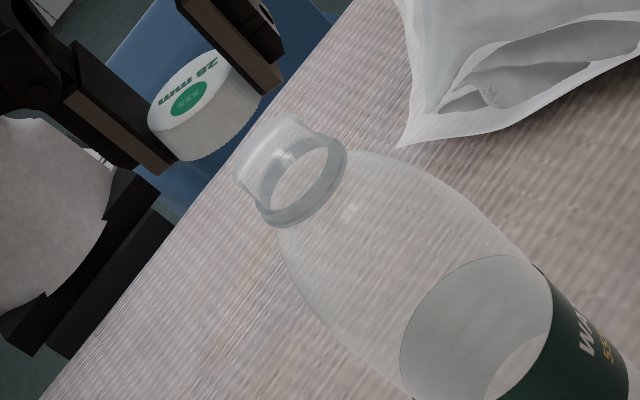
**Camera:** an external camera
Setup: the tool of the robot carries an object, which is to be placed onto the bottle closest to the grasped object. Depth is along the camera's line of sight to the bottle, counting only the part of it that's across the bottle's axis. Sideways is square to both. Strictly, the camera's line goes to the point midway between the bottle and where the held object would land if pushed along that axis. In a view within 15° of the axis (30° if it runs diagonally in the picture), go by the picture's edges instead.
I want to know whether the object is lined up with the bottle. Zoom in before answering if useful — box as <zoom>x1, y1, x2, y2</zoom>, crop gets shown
<zoom>140, 10, 340, 210</zoom>
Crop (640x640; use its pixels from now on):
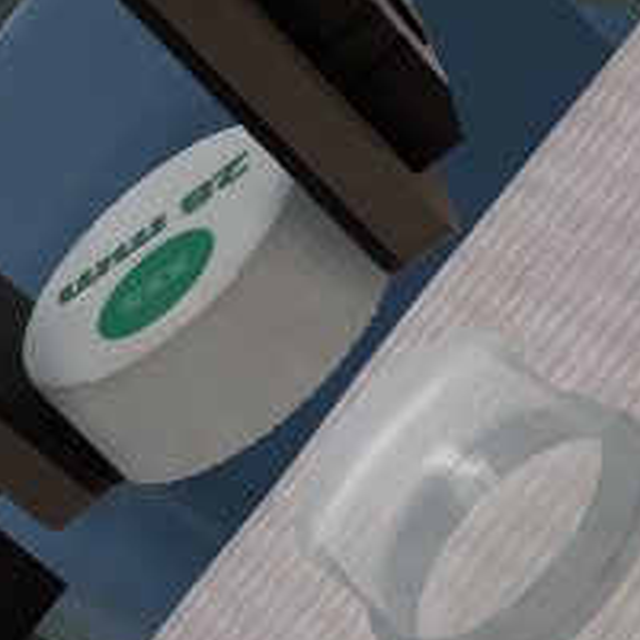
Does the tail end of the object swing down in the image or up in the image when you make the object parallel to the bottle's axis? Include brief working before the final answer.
Leading end at (253, 348)
10 mm back along its center line: (177, 268)
If it were straight, that would be at (171, 275)
The difference has a component of 8.9 px up in the image
At about 11.93 px/mm, that's 8.9 / 11.93 = 0.7 mm
Its tail end leans asin(0.7 / 10) = 4° that way, so its leading end points down in the image
Answer: down
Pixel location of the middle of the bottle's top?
(403, 446)
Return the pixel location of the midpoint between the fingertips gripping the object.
(192, 280)
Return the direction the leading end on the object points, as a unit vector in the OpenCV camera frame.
[0.59, 0.63, 0.51]
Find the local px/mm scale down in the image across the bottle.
11.3
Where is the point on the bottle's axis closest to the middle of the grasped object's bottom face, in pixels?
(271, 326)
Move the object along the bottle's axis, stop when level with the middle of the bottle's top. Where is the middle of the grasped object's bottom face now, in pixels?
(385, 467)
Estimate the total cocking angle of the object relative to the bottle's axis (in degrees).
4°
